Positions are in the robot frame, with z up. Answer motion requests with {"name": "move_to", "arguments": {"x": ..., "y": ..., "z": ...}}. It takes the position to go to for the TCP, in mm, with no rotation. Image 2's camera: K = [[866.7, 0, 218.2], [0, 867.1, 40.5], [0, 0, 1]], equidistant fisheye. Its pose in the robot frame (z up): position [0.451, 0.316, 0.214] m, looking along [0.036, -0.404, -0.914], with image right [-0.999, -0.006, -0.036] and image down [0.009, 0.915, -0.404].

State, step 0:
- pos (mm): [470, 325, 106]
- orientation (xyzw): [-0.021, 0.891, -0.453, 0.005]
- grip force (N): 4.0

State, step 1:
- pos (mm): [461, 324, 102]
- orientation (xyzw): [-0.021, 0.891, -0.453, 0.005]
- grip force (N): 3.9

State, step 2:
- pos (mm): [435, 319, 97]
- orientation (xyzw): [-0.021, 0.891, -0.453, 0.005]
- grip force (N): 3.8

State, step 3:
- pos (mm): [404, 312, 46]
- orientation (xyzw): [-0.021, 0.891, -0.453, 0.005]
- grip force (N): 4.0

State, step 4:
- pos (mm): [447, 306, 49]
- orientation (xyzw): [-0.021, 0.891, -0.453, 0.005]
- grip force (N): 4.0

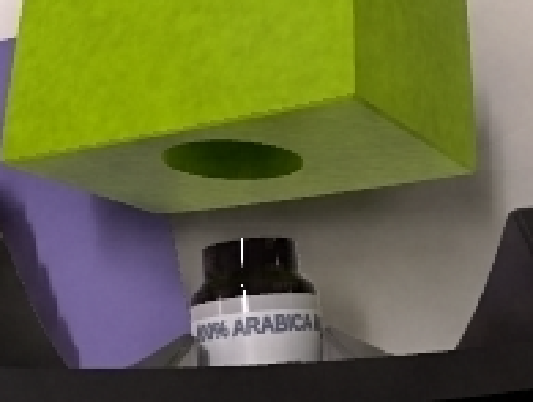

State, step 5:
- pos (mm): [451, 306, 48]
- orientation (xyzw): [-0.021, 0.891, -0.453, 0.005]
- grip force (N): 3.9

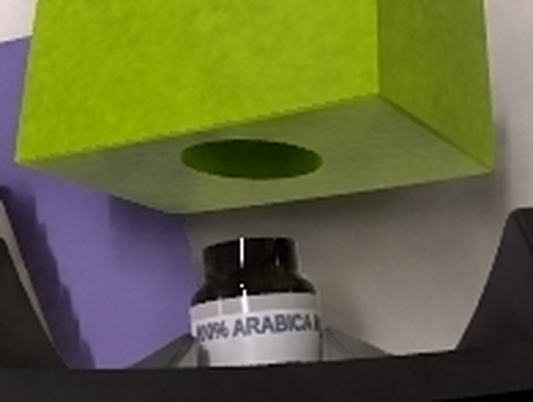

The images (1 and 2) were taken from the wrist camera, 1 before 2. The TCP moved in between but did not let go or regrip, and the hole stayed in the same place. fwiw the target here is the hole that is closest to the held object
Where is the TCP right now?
[451, 306, 48]
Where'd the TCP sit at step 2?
[435, 319, 97]
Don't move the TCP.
{"name": "move_to", "arguments": {"x": 451, "y": 306, "z": 48}}
